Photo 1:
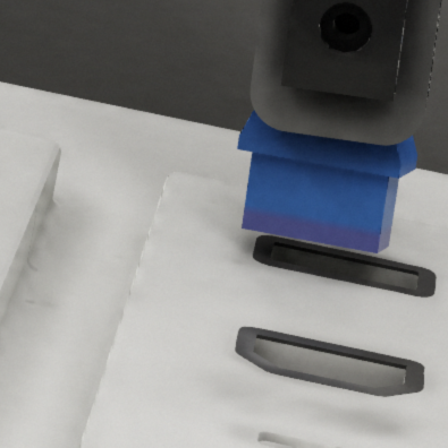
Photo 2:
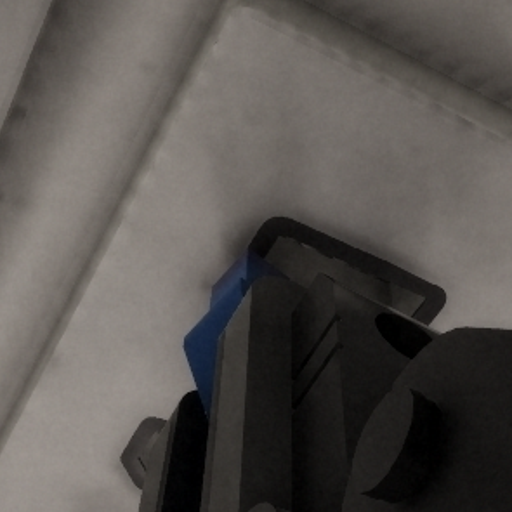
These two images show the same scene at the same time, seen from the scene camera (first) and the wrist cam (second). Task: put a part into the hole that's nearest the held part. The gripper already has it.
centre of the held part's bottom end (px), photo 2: [293, 313]
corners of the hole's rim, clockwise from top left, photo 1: [273, 241], [419, 271], [417, 290], [269, 259]
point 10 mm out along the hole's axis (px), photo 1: [360, 193]
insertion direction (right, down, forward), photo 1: [-0.18, 0.94, 0.28]
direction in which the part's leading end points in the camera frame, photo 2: [0.00, -0.56, 0.83]
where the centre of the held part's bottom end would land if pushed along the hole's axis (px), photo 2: [293, 291]

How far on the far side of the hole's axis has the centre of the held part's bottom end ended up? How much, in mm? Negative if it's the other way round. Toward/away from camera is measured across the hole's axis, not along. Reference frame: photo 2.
0
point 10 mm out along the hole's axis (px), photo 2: [341, 347]
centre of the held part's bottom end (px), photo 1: [315, 237]
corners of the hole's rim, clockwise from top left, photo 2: [280, 232], [428, 298], [394, 341], [249, 279]

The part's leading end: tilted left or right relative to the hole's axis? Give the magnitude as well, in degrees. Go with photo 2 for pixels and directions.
left, 1 degree

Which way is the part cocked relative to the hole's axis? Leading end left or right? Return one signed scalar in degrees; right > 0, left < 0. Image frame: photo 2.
-1
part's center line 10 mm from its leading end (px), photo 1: [326, 161]
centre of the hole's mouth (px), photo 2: [339, 289]
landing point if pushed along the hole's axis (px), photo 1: [309, 265]
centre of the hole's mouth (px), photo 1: [344, 265]

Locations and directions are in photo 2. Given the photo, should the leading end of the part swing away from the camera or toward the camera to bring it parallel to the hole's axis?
toward

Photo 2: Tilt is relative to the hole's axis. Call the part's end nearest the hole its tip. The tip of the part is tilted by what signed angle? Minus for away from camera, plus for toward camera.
-9°

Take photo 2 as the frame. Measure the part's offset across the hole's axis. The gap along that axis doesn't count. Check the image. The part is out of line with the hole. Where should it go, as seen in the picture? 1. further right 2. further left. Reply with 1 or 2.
1

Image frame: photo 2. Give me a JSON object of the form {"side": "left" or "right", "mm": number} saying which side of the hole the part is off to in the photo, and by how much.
{"side": "left", "mm": 5}

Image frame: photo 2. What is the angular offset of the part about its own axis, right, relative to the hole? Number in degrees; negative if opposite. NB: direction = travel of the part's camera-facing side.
11
